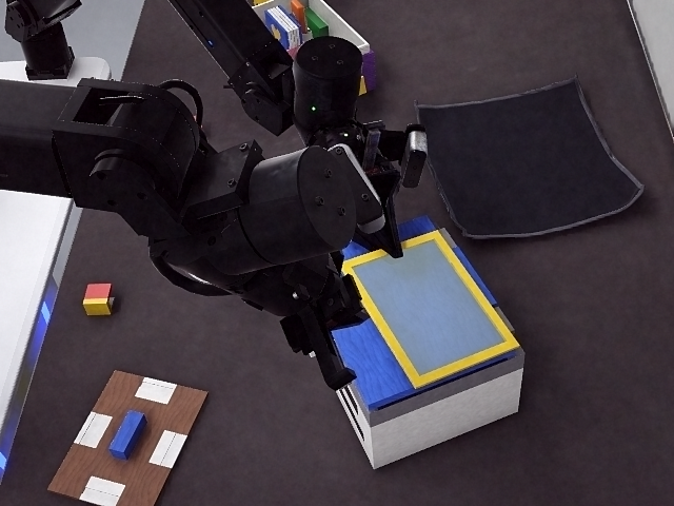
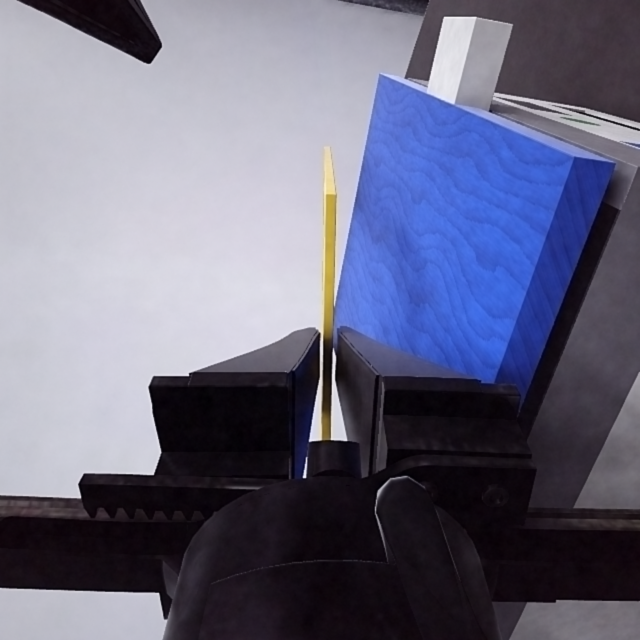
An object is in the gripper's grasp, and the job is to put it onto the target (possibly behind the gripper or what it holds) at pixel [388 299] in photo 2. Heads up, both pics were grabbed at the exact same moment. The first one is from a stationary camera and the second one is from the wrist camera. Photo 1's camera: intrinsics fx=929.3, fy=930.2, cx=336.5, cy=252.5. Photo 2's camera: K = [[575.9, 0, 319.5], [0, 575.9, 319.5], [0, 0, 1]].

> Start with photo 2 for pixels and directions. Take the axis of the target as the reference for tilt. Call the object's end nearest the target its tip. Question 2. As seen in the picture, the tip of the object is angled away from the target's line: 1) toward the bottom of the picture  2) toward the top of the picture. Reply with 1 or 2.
2
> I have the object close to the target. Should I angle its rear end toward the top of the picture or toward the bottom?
Top
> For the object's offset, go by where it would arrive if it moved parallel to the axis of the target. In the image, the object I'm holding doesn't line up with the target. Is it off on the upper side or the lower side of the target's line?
upper
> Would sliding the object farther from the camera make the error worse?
Yes
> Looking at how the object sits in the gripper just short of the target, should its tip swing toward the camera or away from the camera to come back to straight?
Its tip should swing 10.1° away from the camera.
